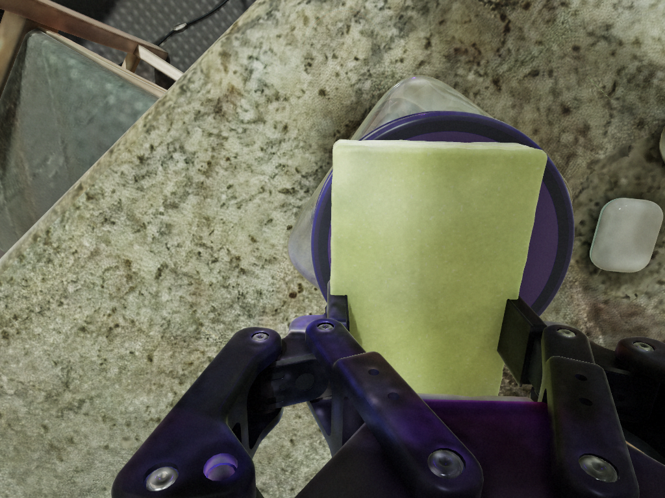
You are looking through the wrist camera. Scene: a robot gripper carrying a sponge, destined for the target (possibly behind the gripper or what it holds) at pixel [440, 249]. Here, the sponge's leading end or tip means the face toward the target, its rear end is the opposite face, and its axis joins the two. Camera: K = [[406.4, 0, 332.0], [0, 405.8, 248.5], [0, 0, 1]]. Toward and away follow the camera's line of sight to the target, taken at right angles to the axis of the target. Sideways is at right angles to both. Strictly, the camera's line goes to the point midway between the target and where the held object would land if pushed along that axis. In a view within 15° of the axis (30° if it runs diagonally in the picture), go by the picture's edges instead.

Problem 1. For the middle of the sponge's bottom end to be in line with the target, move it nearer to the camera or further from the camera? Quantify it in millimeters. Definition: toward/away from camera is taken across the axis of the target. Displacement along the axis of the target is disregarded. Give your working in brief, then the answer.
Leading end at (413, 283), target at (440, 249)
Gap along the axis ≈ 12.5 mm
Pushed straight on, it lands at (409, 273)
Its miss has a component of 6.9 px further from the camera
Scale that way ≈ 2.16 px/mm
Offset = 6.9 / 2.16 = 3.2 mm
Answer: nearer, 3.2 mm

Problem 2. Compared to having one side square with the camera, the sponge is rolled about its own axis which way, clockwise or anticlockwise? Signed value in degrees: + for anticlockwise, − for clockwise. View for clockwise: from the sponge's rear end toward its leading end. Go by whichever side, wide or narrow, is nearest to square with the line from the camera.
-23

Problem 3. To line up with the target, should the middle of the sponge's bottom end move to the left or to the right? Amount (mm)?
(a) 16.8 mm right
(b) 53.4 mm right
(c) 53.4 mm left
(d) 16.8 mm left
a

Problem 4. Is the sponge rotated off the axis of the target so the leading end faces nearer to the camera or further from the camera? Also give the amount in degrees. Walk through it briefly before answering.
Leading end at (413, 283)
20 mm back along its center line: (422, 307)
If it were straight, that would be at (421, 302)
The difference has a component of 5.0 px further from the camera
At about 2.53 px/mm, that's 5.0 / 2.53 = 2.0 mm
Its rear end leans asin(2.0 / 20) = 6° that way, so its leading end points nearer to the camera
Answer: nearer, 6°
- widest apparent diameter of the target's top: 266 px
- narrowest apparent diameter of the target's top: 246 px
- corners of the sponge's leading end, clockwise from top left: (333, 138), (523, 141), (476, 396), (329, 392)
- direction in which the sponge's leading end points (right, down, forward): [0.02, -0.37, 0.93]
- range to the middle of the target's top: 18.3 cm
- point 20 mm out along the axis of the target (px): (451, 263)
